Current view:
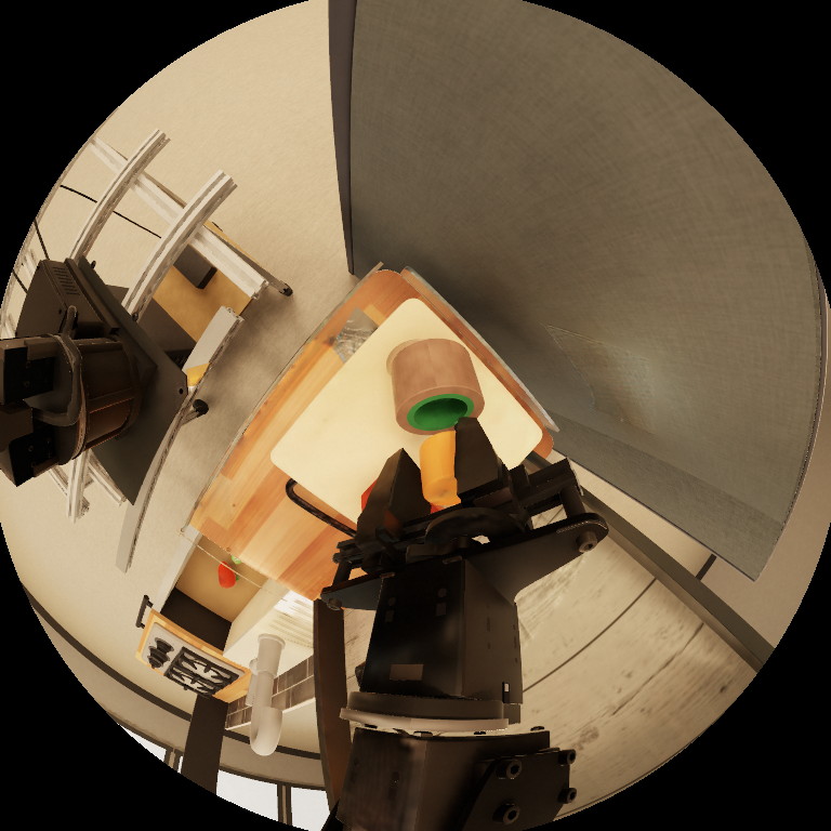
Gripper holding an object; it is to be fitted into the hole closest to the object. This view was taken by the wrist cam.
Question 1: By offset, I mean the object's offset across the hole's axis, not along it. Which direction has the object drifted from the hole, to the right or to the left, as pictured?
It has drifted to the left.
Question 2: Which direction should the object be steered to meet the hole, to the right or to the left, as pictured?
It should be steered to the right.
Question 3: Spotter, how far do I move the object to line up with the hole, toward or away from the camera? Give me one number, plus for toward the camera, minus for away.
+3 mm
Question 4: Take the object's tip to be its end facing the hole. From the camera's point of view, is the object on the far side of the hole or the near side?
The far side
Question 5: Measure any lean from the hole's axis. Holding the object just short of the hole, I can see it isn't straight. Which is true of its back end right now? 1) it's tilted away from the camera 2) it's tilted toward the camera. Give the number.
2
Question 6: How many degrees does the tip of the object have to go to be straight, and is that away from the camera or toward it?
14°, toward the camera
